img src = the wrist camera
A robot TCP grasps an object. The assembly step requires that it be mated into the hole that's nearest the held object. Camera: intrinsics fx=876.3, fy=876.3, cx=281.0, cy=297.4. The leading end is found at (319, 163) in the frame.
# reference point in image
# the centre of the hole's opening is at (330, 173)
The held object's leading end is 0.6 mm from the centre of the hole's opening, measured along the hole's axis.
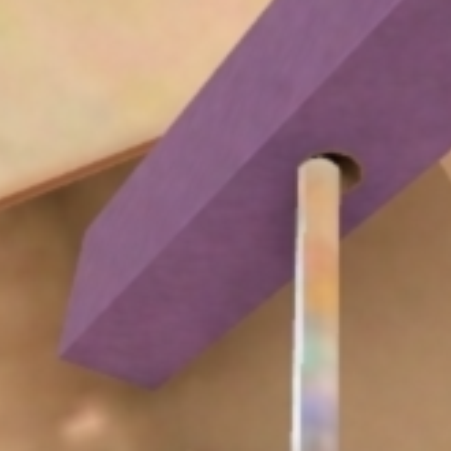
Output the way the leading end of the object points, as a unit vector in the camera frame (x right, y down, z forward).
[0.03, -0.88, 0.47]
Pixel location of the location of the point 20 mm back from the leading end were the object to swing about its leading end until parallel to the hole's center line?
(315, 266)
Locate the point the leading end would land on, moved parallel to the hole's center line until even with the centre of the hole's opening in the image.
(319, 160)
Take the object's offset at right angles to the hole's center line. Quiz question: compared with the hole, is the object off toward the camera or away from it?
Toward it
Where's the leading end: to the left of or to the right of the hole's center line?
left
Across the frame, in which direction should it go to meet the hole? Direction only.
right
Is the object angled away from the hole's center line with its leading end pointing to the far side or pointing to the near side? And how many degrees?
7 deg to the near side
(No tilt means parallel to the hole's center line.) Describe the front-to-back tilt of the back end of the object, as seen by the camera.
Leaning away from the camera
